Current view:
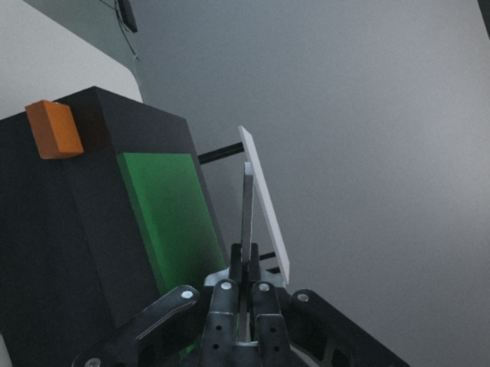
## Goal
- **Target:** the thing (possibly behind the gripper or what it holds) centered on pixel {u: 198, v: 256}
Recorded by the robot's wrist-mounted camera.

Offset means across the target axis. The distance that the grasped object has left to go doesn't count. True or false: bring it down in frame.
False
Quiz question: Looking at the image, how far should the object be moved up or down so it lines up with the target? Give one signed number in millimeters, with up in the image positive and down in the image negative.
+2.5 mm
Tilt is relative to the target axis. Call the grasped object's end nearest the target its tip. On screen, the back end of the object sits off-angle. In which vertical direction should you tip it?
Up
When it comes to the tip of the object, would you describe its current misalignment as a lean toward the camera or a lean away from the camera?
Toward
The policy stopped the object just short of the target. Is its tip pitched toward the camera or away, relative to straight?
Its tip is pitched toward the camera.
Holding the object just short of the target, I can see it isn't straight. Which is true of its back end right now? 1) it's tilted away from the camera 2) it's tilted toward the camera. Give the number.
1
